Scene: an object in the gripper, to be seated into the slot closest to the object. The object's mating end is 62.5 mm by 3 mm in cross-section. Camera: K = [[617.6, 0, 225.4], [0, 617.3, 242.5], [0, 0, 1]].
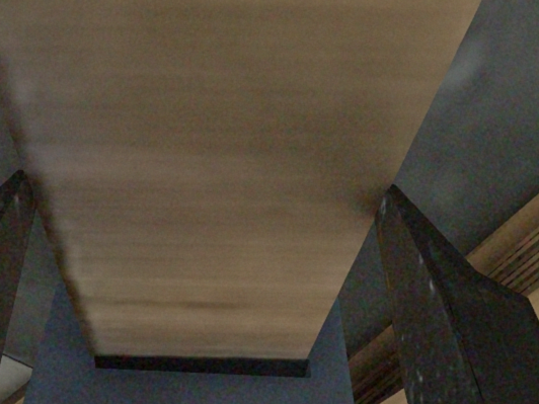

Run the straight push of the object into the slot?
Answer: No. Tilt the object's tail end 15 degrees further from the camera, pivoting on its leading end. Shift the object 2.1 mm further from the camera. Then push it straight in.
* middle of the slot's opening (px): (201, 363)
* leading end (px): (198, 354)
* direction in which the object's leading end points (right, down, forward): [-0.07, 0.52, 0.85]
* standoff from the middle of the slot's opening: 7.4 mm
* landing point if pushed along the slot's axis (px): (197, 369)
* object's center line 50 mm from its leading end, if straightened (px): (203, 227)
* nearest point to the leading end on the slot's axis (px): (201, 348)
